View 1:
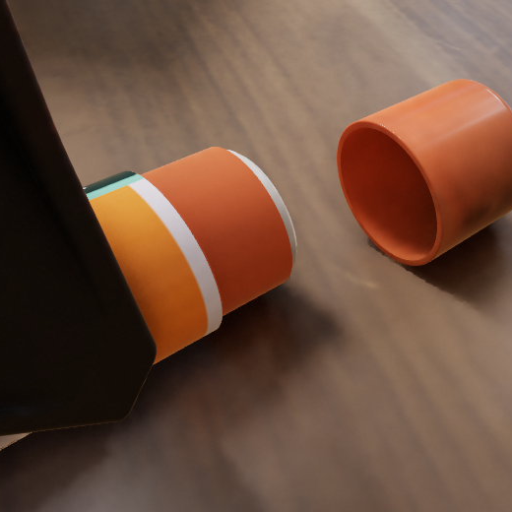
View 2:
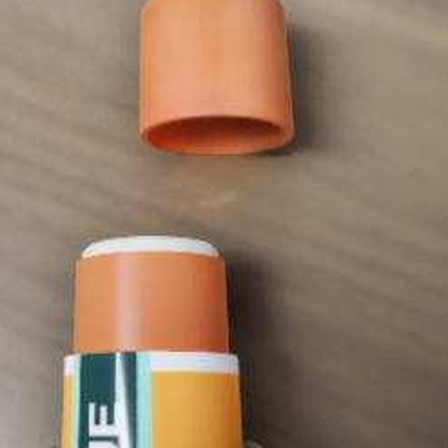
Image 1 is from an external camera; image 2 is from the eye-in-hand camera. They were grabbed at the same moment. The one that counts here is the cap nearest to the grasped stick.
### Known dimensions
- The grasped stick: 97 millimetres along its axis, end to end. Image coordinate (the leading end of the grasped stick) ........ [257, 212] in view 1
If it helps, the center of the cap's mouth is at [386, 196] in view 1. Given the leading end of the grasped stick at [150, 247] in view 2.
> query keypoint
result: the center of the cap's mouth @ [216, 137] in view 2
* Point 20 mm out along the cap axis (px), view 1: [295, 245]
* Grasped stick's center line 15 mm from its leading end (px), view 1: [178, 249]
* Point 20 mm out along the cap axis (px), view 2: [220, 255]
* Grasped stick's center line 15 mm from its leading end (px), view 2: [151, 345]
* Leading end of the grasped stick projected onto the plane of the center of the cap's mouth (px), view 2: [150, 137]
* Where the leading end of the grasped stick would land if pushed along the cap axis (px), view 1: [343, 171]
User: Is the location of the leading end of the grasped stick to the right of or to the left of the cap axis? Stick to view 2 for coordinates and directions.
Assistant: Left
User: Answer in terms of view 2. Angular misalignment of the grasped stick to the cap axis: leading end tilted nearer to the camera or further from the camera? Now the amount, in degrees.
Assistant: Further, 1°
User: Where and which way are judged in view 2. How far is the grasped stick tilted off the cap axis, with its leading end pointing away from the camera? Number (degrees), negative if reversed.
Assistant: 1
